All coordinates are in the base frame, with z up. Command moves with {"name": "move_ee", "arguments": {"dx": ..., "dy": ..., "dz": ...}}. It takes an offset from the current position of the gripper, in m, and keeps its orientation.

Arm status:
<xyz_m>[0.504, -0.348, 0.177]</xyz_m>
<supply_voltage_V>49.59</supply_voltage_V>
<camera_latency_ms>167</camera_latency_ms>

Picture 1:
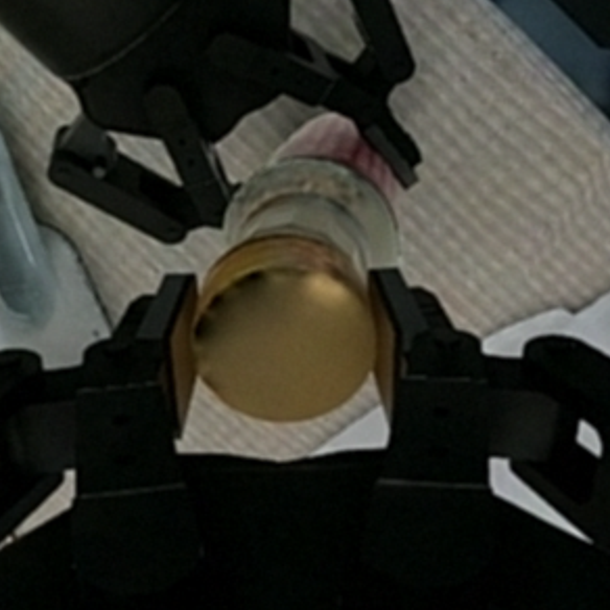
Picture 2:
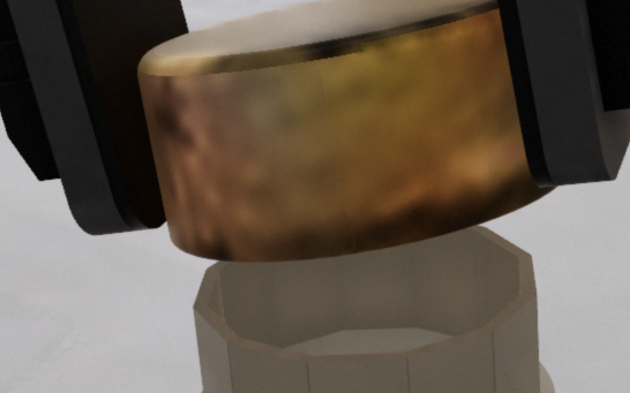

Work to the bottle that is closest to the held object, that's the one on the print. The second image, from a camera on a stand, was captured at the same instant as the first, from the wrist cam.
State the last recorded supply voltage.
49.59 V

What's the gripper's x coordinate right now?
0.504 m
